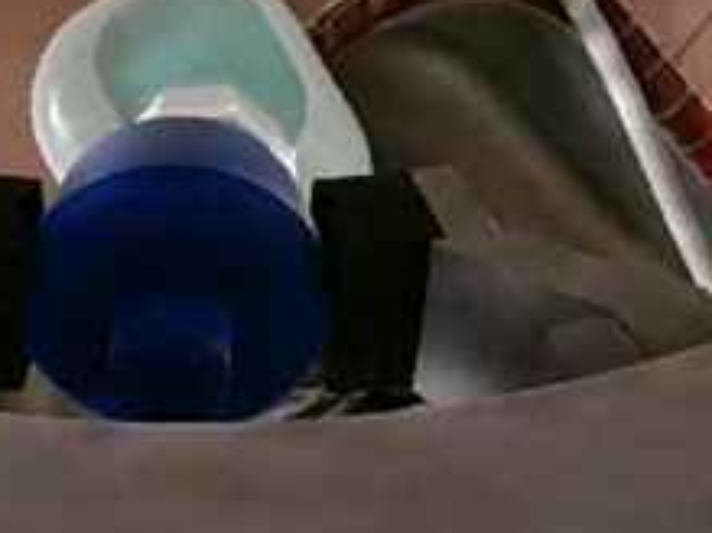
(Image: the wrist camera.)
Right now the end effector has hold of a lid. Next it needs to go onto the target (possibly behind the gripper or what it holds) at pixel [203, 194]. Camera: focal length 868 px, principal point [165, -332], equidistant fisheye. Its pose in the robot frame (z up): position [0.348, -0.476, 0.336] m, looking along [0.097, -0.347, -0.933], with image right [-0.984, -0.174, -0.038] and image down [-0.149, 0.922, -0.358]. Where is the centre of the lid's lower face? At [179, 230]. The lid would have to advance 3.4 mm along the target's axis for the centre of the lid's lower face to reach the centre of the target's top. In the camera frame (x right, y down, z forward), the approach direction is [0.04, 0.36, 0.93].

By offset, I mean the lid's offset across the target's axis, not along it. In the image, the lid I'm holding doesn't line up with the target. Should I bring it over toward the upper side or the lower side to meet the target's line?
upper
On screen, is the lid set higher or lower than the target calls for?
lower
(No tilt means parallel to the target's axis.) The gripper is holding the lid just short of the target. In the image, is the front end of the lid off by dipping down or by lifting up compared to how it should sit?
up
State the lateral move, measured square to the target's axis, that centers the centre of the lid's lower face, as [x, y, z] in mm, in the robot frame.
[-2.1, -4.1, 0.0]
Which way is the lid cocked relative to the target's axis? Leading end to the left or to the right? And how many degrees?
0 deg
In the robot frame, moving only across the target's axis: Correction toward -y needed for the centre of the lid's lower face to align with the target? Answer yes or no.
yes
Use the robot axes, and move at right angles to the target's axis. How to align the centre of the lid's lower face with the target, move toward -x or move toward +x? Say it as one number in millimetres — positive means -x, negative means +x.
2.1
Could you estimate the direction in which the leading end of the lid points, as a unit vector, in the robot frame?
[0.01, -0.06, -1.00]
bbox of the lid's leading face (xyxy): [53, 114, 305, 336]
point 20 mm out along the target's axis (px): [204, 240]
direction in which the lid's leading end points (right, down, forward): [0.04, 0.30, 0.95]
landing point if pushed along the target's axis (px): [179, 223]
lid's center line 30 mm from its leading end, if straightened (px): [170, 323]
